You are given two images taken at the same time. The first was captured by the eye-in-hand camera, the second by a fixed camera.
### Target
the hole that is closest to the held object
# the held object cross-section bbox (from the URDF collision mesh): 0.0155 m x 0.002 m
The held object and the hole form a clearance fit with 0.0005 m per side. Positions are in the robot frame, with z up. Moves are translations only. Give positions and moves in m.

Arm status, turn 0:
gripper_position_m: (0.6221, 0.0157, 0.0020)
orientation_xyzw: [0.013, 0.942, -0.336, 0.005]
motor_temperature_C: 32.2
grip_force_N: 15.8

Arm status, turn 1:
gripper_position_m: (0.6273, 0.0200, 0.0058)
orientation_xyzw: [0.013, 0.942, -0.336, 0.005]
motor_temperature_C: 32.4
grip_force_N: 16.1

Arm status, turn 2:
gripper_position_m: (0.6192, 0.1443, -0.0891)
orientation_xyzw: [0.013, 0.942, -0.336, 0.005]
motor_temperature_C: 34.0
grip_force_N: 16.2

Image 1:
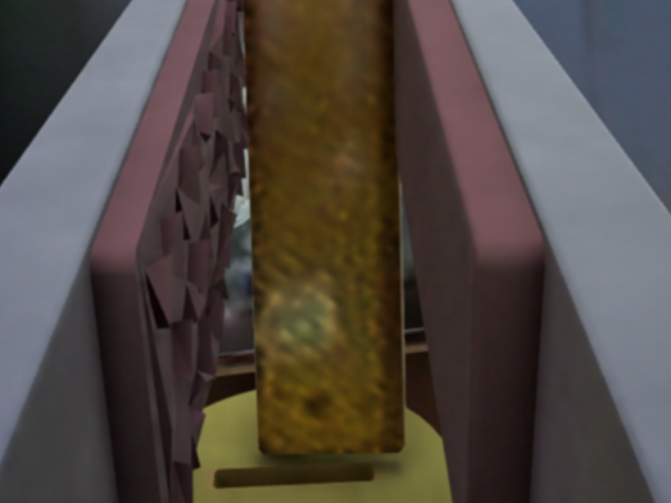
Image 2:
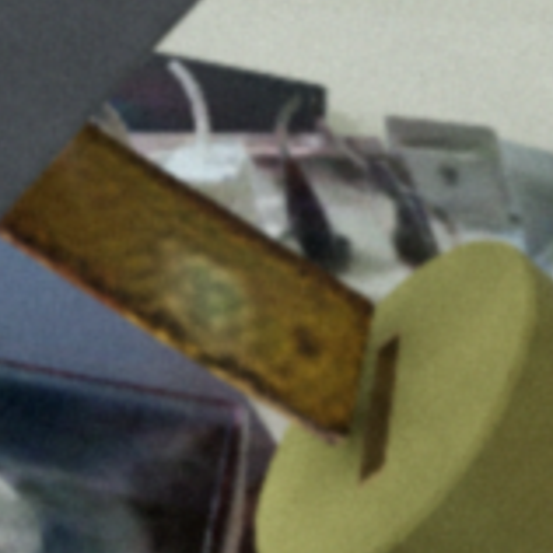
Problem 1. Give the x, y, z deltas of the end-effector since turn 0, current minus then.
(-0.0029, 0.1286, -0.0911)
